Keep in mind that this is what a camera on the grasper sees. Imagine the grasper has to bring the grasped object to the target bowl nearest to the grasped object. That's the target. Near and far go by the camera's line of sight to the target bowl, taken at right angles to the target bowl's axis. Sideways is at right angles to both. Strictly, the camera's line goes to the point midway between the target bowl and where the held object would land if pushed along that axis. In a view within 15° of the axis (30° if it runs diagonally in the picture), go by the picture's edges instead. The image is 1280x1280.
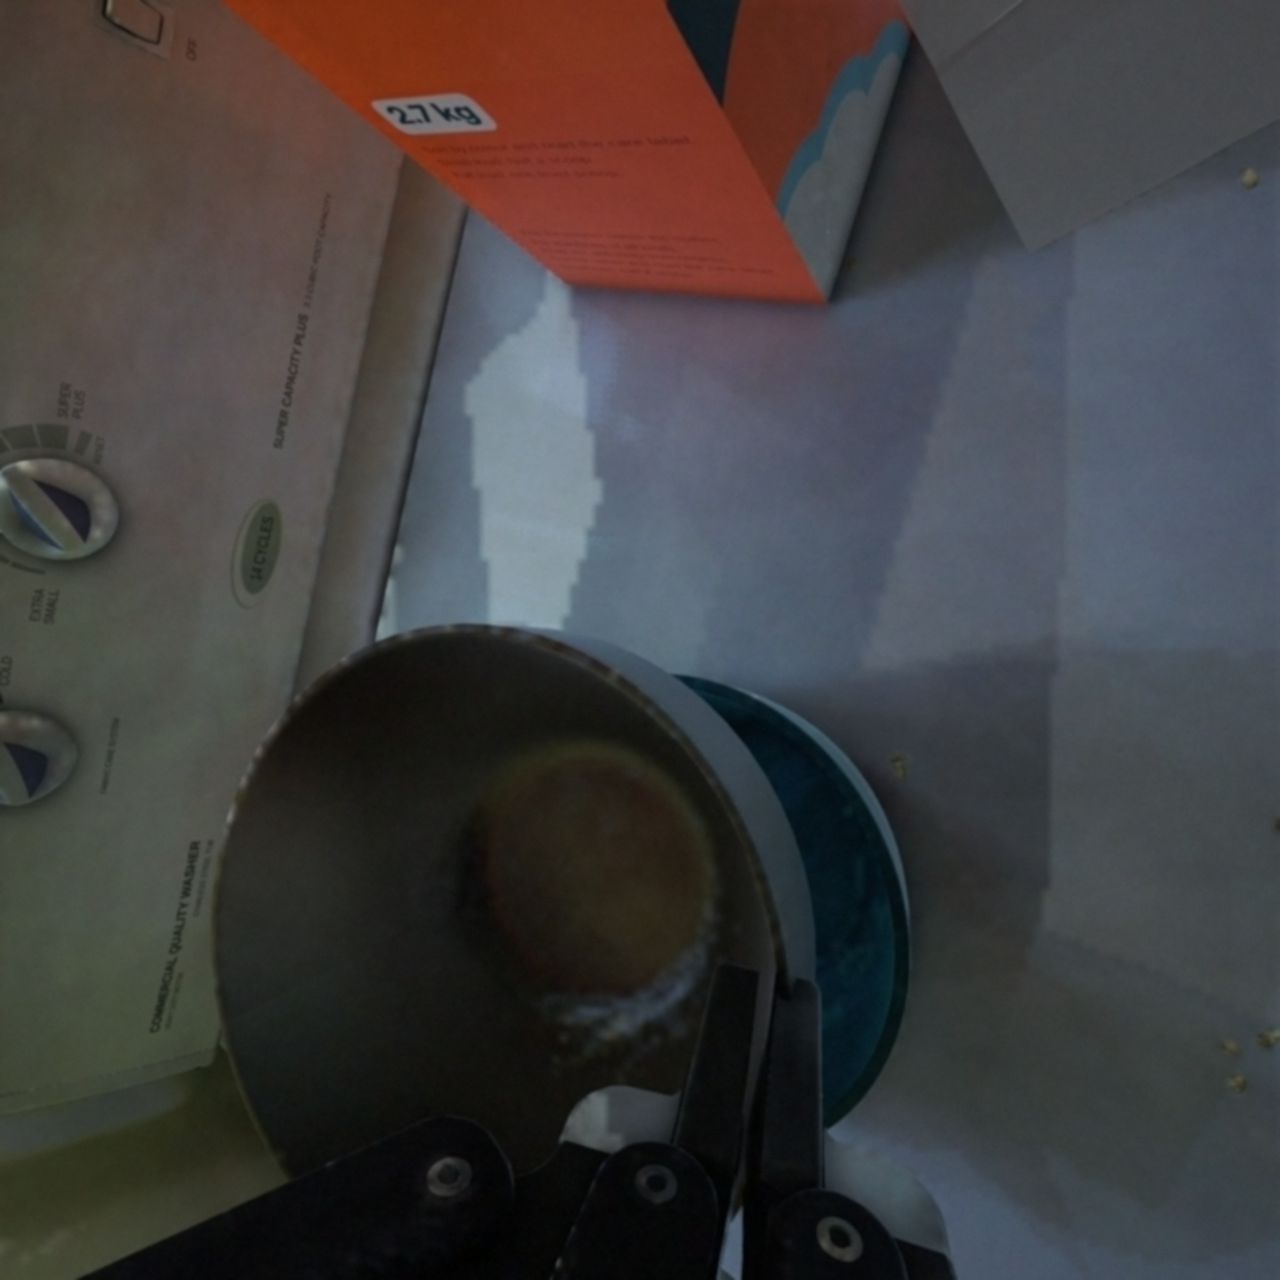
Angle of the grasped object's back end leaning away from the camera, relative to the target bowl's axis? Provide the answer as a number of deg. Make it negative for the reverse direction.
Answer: -8
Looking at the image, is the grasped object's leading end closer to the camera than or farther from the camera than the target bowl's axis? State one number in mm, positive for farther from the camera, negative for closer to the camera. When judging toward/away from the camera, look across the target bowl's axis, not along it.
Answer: +7.8
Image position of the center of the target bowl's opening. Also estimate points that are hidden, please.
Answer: (660, 907)
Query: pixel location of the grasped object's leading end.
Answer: (595, 868)
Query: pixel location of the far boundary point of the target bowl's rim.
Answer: (514, 989)
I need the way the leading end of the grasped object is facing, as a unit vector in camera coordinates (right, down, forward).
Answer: [0.35, 0.06, 0.93]
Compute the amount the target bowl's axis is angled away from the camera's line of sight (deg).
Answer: 33
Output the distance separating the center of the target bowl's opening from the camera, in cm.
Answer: 18.5 cm
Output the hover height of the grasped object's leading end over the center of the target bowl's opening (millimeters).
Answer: 6.4
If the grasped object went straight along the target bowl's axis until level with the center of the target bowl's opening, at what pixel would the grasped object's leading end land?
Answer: (608, 861)
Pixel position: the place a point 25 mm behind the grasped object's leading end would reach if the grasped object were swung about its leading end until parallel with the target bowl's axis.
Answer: (534, 898)
